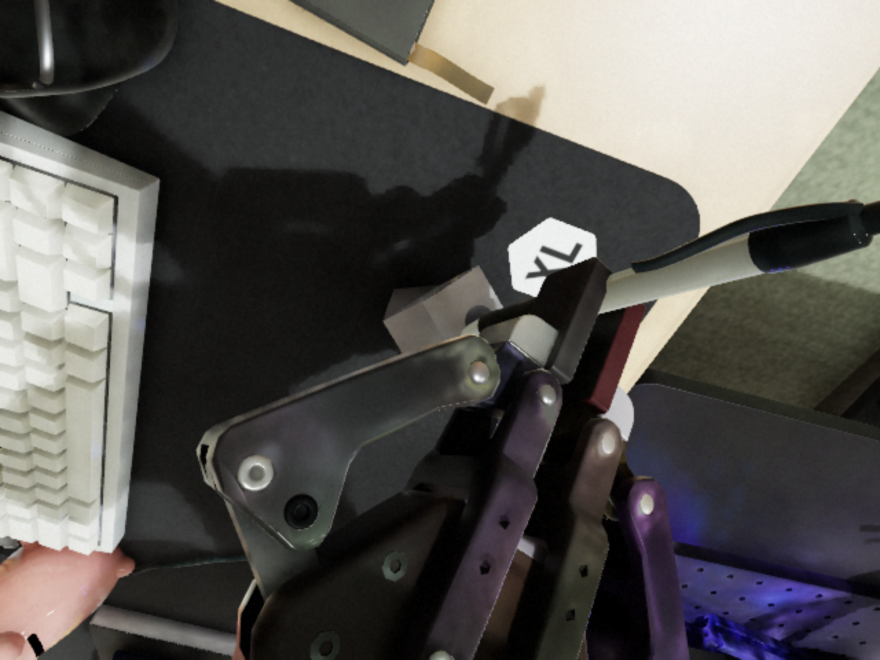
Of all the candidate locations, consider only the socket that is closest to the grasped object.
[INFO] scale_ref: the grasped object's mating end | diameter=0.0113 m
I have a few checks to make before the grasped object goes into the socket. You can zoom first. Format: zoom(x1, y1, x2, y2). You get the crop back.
zoom(380, 260, 520, 400)
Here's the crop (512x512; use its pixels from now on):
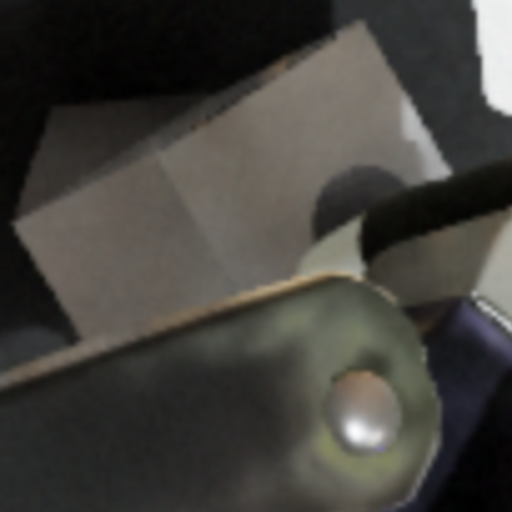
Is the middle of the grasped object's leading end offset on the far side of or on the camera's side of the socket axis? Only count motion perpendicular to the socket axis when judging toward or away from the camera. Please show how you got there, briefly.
Leading end at (311, 270), socket at (372, 234)
Gap along the axis ≈ 1.9 mm
Pushed straight in, it lands at (302, 274)
Its miss has a component of 79.4 px towards the camera
Scale that way ≈ 7.05 px/mm
Offset = 79.4 / 7.05 = 11.3 mm
=> camera's side
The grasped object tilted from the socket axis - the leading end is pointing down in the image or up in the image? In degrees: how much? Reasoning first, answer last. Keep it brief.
Leading end at (311, 270)
10 mm back along its center line: (361, 256)
If it were straight, that would be at (362, 254)
The difference has a component of 2.3 px down in the image
At about 9.31 px/mm, that's 2.3 / 9.31 = 0.2 mm
Its back end leans asin(0.2 / 10) = 1° that way, so its leading end points up in the image
=> 1 degree up
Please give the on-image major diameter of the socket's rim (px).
144
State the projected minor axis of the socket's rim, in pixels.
114
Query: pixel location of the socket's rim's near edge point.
(316, 253)
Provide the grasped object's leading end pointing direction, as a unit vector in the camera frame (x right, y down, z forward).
[-0.49, 0.16, 0.85]
